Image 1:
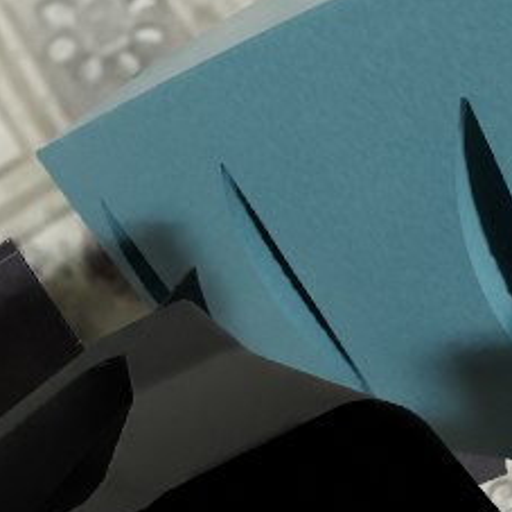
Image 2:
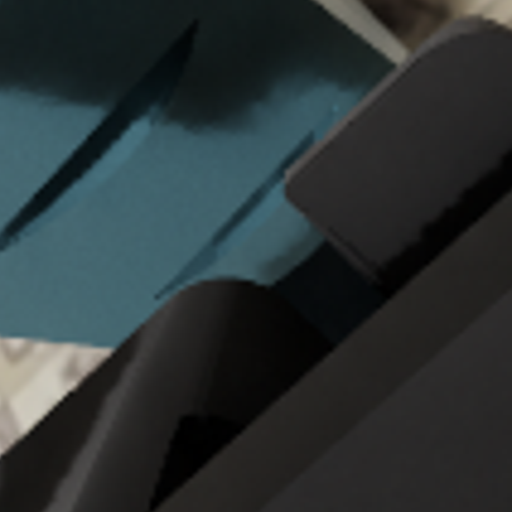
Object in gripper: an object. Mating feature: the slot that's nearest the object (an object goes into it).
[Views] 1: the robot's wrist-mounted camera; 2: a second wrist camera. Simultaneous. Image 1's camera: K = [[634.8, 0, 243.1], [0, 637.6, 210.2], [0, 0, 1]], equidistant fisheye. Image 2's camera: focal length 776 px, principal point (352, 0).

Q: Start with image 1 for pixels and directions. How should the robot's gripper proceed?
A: Tilt the object's back end 4.7 deg to the left and 7.5 deg away from the viewer, pivoting on its leading end. Shift the object 6 mm to the left and 6 mm toward the viewer. Then slide it straight in.

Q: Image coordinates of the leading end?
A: (264, 384)

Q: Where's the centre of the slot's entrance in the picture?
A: (289, 295)

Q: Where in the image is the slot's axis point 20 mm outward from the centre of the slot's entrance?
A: (218, 382)

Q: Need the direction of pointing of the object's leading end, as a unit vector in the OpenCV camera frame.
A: [0.48, -0.58, 0.66]

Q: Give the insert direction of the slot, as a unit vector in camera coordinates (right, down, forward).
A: [0.58, -0.60, 0.54]

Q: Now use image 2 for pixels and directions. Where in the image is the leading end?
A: (323, 227)

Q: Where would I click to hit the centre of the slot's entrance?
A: (258, 207)

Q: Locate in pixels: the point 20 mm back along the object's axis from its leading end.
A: (372, 307)

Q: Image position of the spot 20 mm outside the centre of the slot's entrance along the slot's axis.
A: (308, 284)

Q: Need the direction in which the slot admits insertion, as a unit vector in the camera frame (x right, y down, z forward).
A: [-0.54, -0.53, 0.65]

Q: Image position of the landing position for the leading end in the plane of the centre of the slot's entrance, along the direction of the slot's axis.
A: (289, 180)

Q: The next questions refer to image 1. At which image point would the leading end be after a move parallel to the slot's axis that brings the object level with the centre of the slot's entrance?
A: (306, 329)
